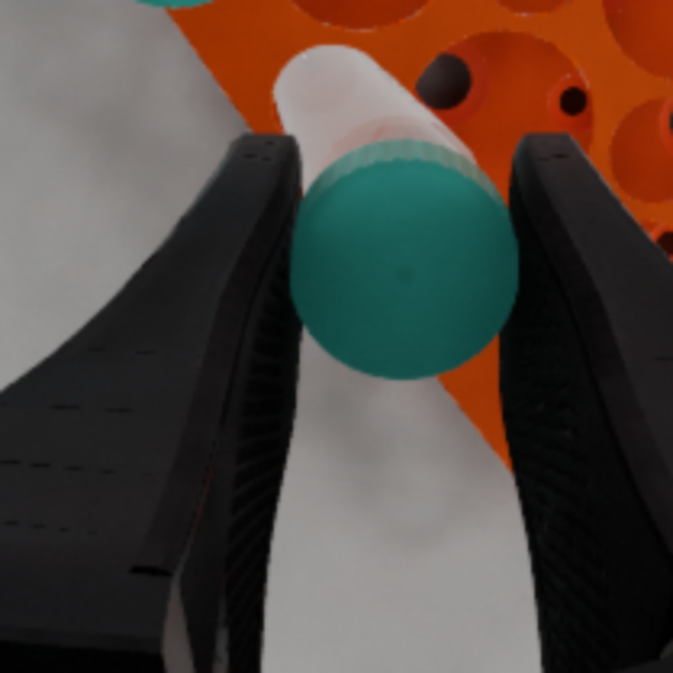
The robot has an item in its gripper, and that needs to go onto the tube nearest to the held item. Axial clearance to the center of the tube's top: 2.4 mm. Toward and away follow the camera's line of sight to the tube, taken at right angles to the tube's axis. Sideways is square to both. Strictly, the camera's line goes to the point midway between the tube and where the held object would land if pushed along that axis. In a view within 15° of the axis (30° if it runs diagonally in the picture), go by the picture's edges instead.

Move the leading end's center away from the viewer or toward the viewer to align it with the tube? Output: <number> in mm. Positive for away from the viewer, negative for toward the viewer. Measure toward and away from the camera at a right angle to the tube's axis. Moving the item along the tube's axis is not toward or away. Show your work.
Leading end at [402, 248], tube at [398, 201]
Gap along the axis ≈ 2.4 mm
Pushed straight on, it lands at [399, 241]
Its miss has a component of 35.4 px away from the viewer
Scale that way ≈ 9.86 px/mm
Offset = 35.4 / 9.86 = 3.6 mm
Final answer: -3.6
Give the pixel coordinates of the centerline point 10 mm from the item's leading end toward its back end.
[404, 273]
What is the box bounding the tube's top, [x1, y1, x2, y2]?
[311, 115, 484, 284]
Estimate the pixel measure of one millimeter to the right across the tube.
10.4
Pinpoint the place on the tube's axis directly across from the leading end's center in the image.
[401, 207]
